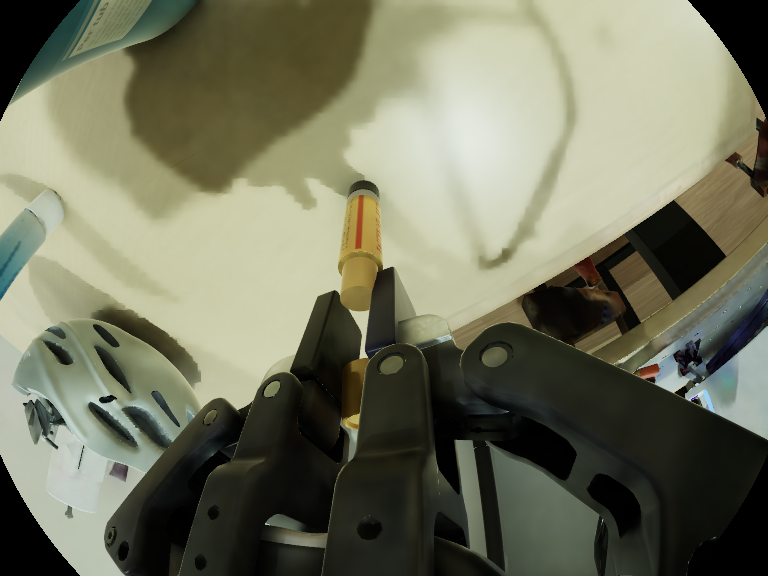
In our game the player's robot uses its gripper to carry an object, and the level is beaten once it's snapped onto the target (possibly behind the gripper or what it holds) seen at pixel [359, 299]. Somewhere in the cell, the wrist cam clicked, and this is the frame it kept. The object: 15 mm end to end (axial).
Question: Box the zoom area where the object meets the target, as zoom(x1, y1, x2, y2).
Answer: zoom(250, 260, 420, 430)
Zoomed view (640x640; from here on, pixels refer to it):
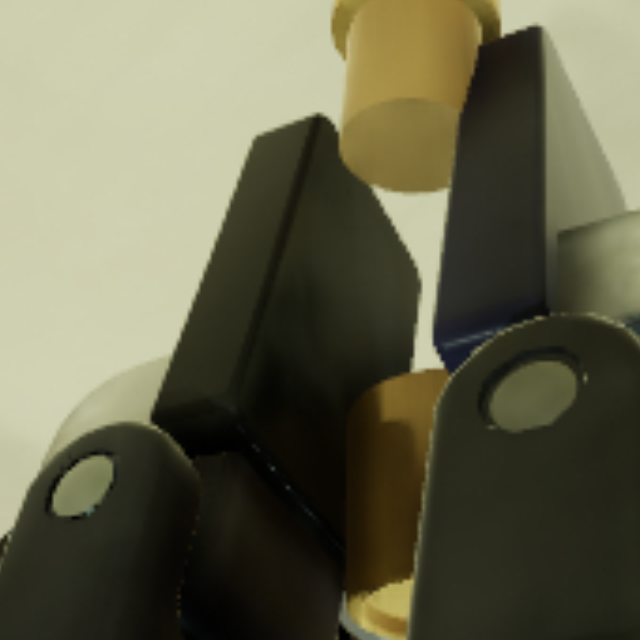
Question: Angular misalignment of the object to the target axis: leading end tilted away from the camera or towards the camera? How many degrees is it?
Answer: away, 4 deg
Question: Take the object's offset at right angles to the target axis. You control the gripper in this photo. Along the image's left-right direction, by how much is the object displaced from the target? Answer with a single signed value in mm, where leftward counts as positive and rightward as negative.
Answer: -3 mm
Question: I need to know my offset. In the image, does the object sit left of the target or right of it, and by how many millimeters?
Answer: Right of it, 3 mm
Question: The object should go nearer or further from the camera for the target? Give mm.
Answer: Nearer, 8 mm.
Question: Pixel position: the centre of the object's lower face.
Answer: (450, 419)
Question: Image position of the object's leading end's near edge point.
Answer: (451, 363)
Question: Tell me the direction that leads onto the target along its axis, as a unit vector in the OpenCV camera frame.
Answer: [-0.03, -0.73, 0.68]
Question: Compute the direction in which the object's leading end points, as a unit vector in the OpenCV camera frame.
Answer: [-0.07, -0.68, 0.73]
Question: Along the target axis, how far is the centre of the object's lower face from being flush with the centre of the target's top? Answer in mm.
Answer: 20 mm
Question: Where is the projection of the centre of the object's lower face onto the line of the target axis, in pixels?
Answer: (406, 367)
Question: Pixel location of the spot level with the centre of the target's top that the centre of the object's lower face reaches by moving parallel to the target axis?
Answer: (448, 210)
